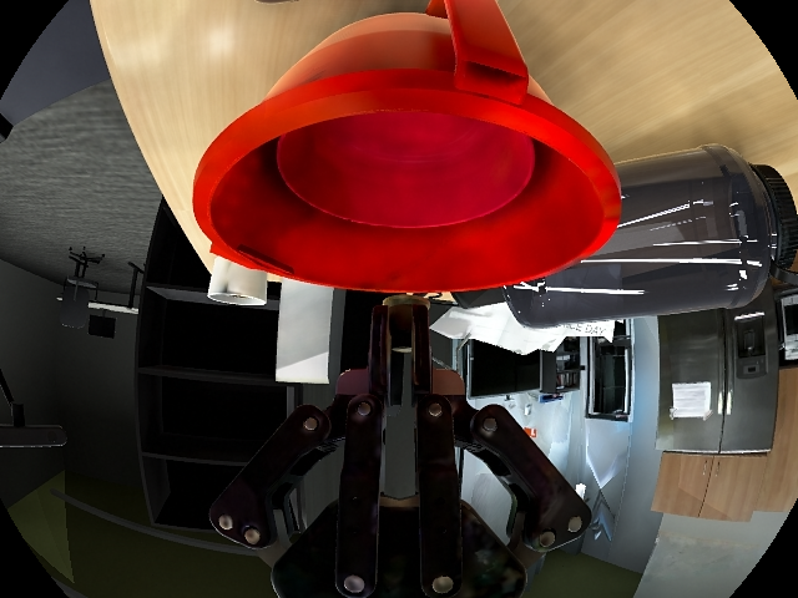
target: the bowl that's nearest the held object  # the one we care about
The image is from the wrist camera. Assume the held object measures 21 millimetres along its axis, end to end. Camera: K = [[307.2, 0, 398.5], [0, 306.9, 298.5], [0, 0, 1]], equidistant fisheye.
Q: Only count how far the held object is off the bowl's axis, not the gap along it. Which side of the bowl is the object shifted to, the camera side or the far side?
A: The far side, 30.6 mm.

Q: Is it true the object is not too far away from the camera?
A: No

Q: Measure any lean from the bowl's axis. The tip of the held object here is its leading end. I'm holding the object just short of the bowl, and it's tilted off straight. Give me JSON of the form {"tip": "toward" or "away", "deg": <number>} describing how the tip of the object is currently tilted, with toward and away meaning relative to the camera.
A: {"tip": "away", "deg": 11}

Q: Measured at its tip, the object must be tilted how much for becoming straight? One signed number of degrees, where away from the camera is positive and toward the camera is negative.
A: -11°

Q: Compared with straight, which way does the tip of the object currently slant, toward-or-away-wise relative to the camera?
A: Away from the camera
